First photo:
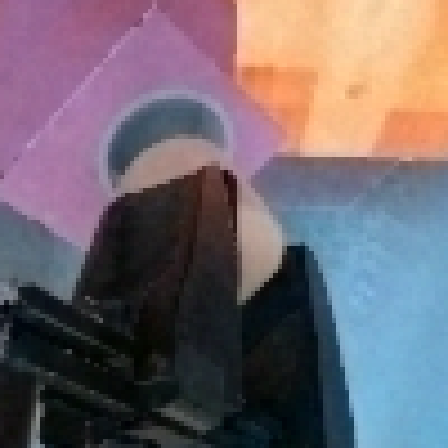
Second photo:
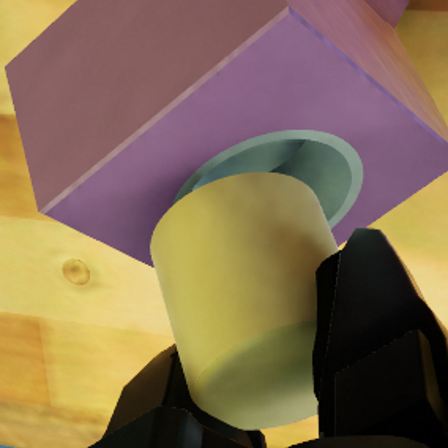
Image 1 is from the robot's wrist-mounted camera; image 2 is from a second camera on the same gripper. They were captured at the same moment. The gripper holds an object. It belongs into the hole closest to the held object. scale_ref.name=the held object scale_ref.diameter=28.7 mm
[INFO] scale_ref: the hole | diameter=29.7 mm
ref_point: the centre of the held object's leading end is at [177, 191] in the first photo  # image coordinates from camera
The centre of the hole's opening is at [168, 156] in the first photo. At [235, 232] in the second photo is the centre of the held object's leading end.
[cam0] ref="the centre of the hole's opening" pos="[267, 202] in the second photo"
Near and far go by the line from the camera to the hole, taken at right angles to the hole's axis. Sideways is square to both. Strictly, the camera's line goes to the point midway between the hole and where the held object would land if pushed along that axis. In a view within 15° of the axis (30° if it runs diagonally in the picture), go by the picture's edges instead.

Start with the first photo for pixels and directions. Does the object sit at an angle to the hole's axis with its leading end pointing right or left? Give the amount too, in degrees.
Right, 1°
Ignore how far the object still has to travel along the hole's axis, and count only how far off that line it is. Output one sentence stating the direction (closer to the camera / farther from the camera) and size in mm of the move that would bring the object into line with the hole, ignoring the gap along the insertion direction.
Move it 6 mm closer to the camera.
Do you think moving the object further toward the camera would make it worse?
No
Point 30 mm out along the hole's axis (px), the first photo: [218, 224]
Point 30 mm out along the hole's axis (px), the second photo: [326, 350]
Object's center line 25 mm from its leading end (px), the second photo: [279, 359]
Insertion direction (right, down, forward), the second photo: [-0.25, -0.77, 0.58]
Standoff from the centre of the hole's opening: 5 mm
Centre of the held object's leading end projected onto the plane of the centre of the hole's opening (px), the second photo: [227, 209]
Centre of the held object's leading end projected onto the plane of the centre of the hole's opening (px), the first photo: [169, 181]
